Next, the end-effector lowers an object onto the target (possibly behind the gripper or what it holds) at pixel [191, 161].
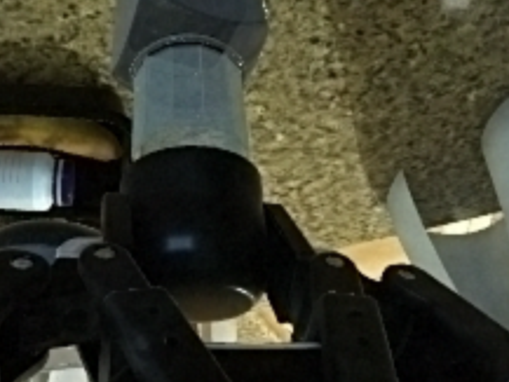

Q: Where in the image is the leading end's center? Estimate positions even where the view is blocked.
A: (191, 185)
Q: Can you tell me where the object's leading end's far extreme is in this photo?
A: (191, 218)
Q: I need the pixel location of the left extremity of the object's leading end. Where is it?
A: (121, 186)
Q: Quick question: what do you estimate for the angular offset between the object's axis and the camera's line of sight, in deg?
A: 59
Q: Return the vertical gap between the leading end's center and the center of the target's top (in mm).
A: 10.1
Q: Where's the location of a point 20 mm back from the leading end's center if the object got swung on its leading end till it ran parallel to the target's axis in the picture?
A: (192, 240)
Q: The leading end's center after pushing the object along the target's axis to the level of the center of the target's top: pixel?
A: (190, 160)
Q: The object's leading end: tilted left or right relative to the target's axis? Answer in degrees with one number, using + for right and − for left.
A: 0
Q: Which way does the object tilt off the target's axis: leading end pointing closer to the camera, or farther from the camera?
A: closer
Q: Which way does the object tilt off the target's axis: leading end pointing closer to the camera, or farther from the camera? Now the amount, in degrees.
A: 3 degrees closer
